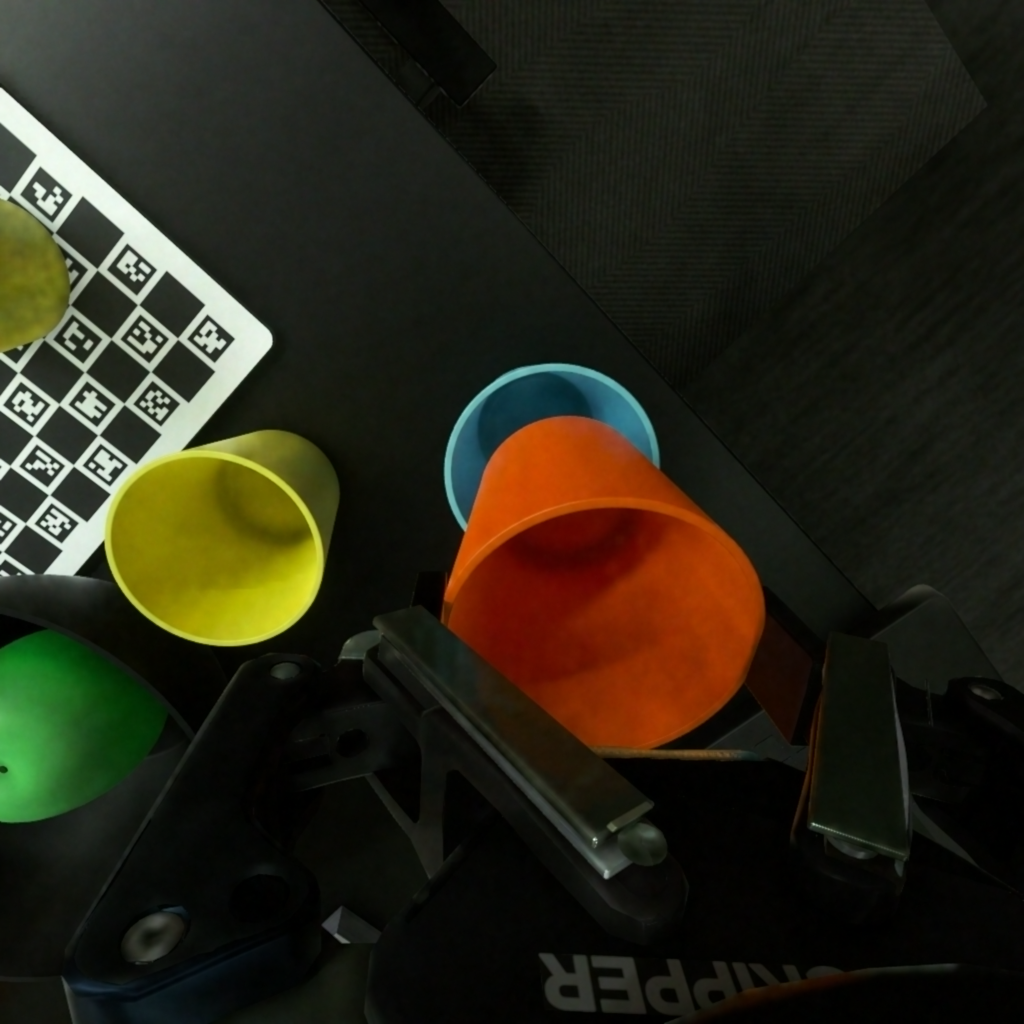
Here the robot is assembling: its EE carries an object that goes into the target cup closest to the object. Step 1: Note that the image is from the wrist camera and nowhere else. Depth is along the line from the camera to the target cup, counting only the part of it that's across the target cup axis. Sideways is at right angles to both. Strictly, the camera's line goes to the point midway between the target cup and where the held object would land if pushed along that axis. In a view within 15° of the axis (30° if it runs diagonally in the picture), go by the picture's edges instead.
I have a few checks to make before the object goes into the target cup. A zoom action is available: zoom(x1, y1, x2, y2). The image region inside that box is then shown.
zoom(350, 220, 840, 710)
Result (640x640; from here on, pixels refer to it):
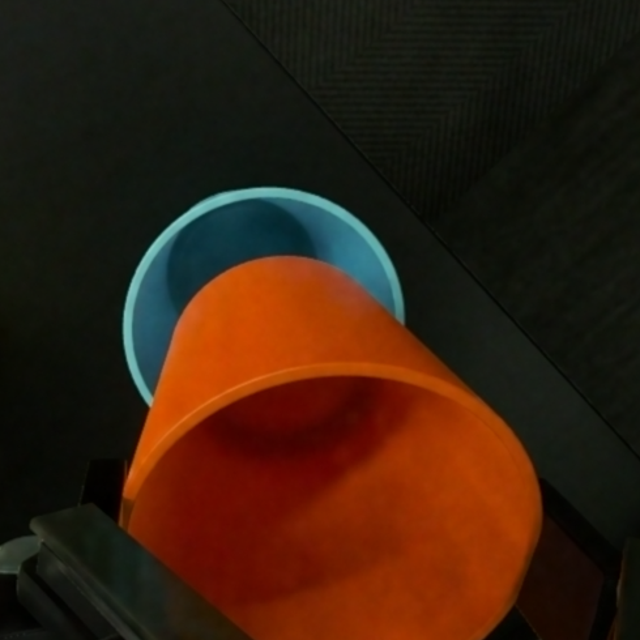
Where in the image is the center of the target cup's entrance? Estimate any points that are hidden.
(265, 331)
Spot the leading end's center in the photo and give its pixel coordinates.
(279, 357)
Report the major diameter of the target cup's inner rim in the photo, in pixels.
265 px
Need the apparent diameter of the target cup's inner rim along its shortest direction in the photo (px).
251 px
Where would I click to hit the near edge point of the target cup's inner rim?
(215, 207)
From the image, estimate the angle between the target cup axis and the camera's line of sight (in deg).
18°
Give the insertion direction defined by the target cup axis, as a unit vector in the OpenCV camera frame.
[-0.05, -0.34, 0.94]
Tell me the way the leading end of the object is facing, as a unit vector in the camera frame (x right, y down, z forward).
[-0.04, -0.47, 0.88]
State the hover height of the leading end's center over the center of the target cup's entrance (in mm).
10.6 mm
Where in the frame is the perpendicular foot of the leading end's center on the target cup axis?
(269, 342)
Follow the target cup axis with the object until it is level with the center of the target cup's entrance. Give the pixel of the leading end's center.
(274, 345)
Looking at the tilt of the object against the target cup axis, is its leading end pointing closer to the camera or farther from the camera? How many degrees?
closer, 8°
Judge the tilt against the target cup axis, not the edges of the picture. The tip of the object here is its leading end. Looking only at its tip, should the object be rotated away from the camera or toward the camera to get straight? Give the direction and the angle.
Away from the camera, 8°
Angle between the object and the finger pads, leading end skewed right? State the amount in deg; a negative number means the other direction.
0
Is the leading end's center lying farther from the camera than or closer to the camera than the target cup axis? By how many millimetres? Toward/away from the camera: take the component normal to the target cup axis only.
farther, 4.8 mm
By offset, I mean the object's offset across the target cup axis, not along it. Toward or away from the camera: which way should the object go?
Toward the camera
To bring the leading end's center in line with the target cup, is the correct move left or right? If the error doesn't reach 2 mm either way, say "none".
none
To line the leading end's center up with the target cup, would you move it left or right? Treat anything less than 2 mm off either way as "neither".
neither
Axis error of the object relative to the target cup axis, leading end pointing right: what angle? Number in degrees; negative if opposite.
+4
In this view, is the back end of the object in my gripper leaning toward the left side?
Yes
